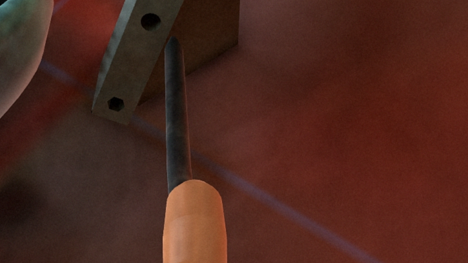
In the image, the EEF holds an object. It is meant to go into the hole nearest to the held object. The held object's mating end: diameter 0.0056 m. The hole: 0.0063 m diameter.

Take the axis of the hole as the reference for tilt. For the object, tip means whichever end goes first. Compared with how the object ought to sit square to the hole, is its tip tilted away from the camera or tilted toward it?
Away from the camera
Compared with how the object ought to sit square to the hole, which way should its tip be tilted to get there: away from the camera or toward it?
Toward it
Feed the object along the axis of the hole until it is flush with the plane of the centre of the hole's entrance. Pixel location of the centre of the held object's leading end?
(173, 31)
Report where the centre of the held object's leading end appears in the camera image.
(173, 38)
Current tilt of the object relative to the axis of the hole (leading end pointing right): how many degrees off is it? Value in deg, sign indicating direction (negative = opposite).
-1.3
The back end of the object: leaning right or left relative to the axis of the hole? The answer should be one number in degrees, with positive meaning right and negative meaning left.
1.3
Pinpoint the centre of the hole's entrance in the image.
(150, 22)
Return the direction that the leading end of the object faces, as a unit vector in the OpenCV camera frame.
[-0.09, -0.62, 0.78]
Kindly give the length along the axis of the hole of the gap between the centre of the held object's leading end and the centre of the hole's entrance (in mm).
4.4 mm
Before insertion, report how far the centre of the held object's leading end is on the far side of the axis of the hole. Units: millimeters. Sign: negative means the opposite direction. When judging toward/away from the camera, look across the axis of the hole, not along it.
2.5
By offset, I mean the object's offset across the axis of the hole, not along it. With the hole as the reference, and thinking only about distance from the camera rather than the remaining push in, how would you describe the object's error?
Further from the camera than the target
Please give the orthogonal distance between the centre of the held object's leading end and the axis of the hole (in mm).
7.6 mm
